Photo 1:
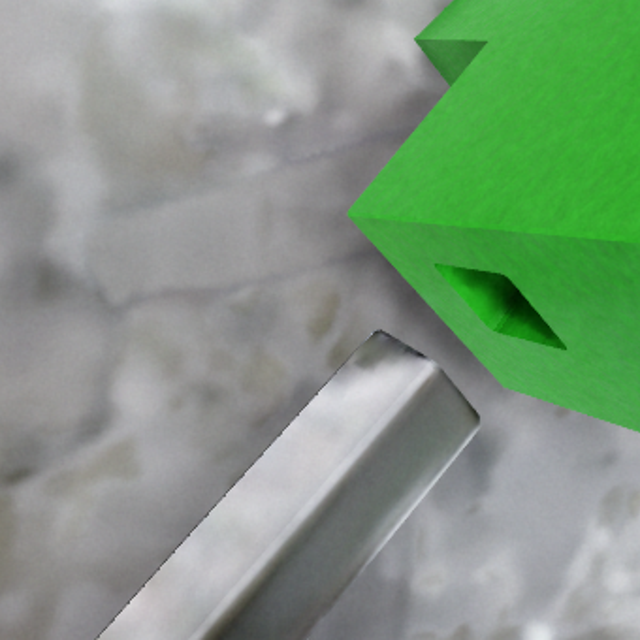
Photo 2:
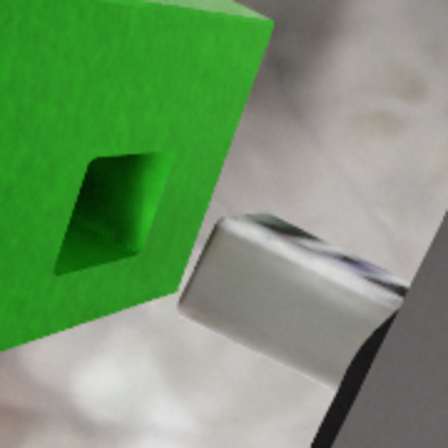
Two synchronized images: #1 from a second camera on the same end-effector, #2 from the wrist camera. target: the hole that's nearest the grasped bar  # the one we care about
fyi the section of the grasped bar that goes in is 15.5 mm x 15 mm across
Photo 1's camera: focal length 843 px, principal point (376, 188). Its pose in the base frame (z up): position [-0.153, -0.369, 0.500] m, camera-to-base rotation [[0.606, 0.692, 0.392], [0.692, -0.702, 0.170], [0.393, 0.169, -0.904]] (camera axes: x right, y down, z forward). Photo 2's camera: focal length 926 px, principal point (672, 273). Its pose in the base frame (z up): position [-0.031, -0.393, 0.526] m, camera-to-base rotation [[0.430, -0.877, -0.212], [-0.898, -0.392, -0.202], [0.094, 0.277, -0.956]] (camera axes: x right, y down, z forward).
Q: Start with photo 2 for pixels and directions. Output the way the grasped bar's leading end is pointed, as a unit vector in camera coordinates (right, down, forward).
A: [-0.89, -0.45, -0.11]
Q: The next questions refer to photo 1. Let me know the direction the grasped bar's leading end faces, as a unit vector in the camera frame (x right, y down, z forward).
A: [0.67, -0.69, 0.27]
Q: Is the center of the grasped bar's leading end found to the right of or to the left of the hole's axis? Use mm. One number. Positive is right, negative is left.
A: -2.3
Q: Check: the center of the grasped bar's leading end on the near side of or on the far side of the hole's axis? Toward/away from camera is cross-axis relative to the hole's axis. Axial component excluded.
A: Far side
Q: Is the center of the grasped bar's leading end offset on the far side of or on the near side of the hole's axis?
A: Far side
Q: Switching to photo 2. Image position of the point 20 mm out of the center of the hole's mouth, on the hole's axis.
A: (251, 276)
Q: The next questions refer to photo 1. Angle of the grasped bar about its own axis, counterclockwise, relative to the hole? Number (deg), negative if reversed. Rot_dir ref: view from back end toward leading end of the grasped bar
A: -8
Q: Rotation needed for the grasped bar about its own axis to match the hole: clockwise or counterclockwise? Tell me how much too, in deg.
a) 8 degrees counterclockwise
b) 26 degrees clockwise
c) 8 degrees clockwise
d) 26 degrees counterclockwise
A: a
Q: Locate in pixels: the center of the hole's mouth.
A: (498, 305)
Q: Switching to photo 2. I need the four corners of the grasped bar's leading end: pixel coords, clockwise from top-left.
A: (217, 213), (262, 207), (219, 297), (169, 315)
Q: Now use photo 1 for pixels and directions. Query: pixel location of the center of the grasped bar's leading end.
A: (430, 372)
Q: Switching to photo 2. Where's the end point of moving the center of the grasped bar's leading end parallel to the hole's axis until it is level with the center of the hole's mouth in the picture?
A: (128, 214)
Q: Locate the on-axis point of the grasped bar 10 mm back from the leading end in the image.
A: (286, 290)
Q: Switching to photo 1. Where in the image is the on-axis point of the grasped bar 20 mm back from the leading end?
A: (335, 482)
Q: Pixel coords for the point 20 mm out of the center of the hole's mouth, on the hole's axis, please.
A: (419, 416)
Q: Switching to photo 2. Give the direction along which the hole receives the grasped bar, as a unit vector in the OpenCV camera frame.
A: [-0.90, -0.44, 0.00]
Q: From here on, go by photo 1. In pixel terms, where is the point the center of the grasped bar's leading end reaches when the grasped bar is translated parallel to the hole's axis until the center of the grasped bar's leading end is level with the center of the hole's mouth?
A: (483, 299)
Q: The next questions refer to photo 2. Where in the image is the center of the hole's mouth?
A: (117, 210)
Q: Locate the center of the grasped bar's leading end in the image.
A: (218, 258)
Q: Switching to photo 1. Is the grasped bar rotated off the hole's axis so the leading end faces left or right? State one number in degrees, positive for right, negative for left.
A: 5
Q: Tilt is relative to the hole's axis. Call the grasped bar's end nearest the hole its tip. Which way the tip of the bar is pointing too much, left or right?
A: It points too much to the right.
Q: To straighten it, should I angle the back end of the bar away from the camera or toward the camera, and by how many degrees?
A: Toward the camera, 4 degrees
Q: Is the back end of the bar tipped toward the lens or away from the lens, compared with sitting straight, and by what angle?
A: Away from the lens, 4°
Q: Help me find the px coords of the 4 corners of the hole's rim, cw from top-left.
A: (430, 262), (506, 274), (570, 351), (491, 331)
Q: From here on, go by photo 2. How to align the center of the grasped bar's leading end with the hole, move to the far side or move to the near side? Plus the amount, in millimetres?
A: Near side, 2.8 mm
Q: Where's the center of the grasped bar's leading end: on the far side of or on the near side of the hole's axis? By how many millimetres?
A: Far side, 2.8 mm
